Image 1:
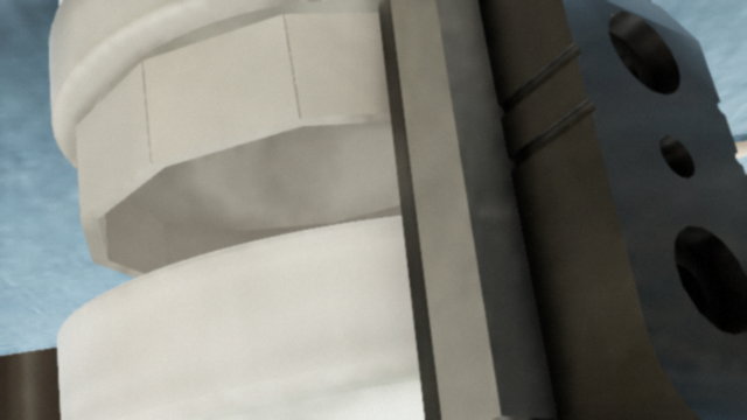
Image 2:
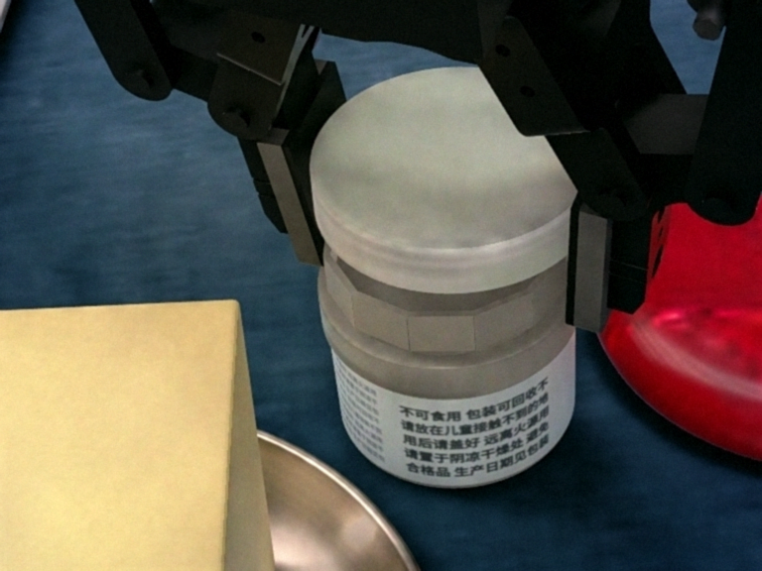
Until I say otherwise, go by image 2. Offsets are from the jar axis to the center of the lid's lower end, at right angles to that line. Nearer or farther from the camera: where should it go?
nearer

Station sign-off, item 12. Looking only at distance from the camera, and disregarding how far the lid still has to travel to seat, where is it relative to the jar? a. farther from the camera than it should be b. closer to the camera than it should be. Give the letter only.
a

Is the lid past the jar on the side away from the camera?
Yes

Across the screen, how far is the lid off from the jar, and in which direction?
2.4 mm to the right
